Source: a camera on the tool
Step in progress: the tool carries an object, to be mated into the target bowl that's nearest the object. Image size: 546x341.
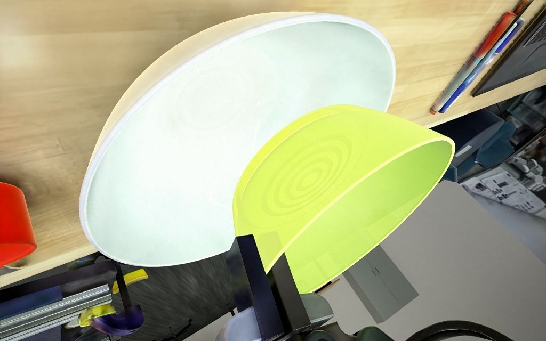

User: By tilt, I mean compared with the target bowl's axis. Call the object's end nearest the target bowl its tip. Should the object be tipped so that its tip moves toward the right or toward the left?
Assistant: Its tip should move toward the right.

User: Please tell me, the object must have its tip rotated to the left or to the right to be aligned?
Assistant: To the right.

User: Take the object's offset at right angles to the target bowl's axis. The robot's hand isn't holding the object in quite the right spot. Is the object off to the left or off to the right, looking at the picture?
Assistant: It's off to the right.

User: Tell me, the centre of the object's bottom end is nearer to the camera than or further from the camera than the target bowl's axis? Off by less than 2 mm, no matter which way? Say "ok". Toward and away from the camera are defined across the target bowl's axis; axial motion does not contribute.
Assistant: further

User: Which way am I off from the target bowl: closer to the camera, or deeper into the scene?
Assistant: Deeper into the scene.

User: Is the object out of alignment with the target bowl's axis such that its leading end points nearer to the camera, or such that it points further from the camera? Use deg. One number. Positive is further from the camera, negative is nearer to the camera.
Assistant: +5

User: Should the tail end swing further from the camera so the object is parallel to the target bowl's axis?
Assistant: yes

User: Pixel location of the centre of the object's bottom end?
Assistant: (301, 170)

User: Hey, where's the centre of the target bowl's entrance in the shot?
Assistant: (266, 175)

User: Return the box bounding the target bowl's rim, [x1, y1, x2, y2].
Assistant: [87, 21, 391, 263]

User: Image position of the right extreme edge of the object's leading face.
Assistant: (362, 122)

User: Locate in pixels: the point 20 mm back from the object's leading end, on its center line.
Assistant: (323, 195)

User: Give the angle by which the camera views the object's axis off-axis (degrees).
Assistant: 62

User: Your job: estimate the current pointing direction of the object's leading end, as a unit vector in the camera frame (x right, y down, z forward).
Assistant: [-0.53, -0.66, 0.53]

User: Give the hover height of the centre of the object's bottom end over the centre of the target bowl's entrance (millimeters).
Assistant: 6.3

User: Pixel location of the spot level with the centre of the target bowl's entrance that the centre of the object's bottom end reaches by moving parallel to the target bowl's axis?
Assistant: (295, 162)

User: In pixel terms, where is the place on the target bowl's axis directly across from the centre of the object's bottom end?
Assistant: (271, 183)
